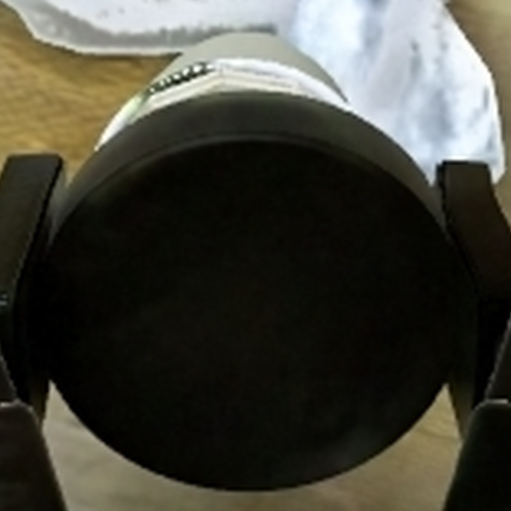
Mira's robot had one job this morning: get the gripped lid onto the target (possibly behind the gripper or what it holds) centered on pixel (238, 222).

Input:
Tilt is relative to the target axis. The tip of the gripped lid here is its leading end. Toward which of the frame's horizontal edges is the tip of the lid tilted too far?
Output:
Toward the top edge
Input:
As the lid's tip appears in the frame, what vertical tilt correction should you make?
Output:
Tip tilted down
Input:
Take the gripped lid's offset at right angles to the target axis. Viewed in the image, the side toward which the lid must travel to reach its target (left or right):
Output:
Left
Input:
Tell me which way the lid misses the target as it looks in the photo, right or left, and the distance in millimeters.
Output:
Right, 2.0 millimeters
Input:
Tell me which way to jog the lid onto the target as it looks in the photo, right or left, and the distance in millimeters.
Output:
Left, 2.0 millimeters
